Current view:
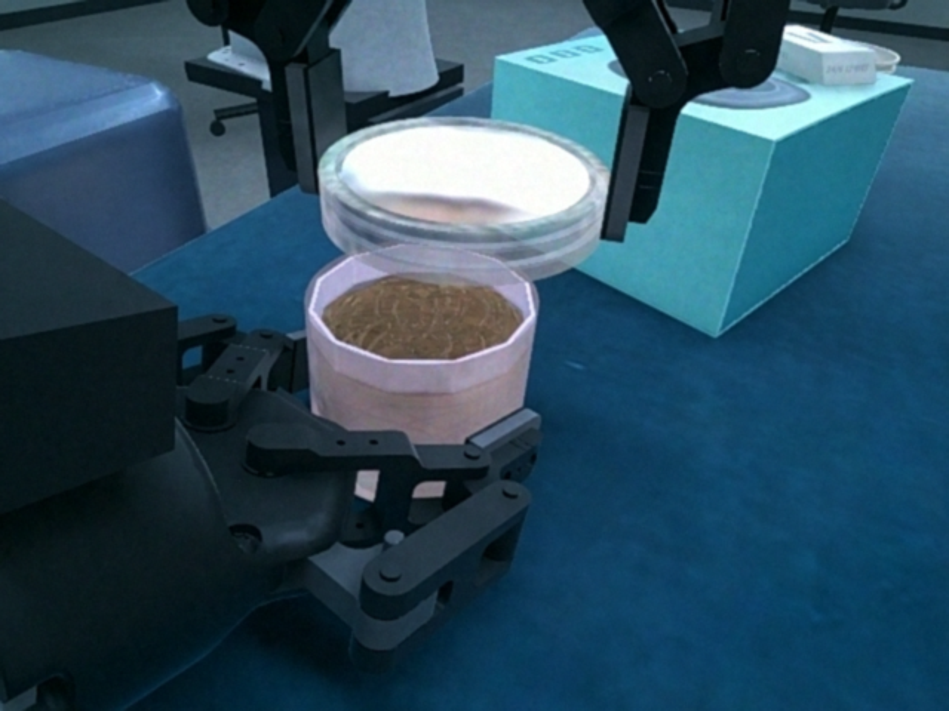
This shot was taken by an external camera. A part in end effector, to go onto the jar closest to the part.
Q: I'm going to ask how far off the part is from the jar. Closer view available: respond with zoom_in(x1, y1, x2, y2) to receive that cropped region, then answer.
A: zoom_in(160, 0, 750, 590)
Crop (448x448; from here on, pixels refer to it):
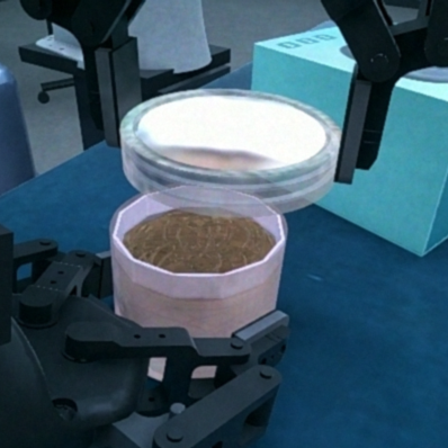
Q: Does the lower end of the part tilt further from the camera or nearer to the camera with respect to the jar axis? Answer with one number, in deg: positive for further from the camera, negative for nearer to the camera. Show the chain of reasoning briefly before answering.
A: If it were straight, the part would be seen about 65° from end-on
It's seen about 64° from end-on
Its top leans 65 - 64 = 1° nearer to the camera, so its lower end points further from the camera
Answer: 1
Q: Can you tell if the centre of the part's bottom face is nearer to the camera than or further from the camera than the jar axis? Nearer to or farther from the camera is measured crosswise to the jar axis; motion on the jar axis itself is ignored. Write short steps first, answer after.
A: Lower end at x=230, y=161, jar at x=202, y=225
Gap along the axis ≈ 34.2 mm
Pushed straight on, it lands at x=228, y=234
Its miss has a component of 8.5 px nearer to the camera
Scale that way ≈ 1.22 px/mm
Offset = 8.5 / 1.22 = 7.0 mm
Answer: nearer
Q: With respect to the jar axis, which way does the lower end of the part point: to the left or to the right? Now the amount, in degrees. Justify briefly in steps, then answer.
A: Lower end at x=230, y=161
10 mm back along its center line: x=231, y=137
If it were straight, that would be at x=231, y=137
The difference has a component of 0.1 px to the right
At about 2.61 px/mm, that's 0.1 / 2.61 = 0.0 mm
Its top leans asin(0.0 / 10) = 0° that way
Answer: 0°
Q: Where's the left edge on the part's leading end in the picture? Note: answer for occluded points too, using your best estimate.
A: x=124, y=157
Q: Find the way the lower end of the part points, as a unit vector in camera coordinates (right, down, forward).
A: [-0.05, 0.79, 0.61]
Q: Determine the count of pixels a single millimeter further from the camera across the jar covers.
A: 1.2
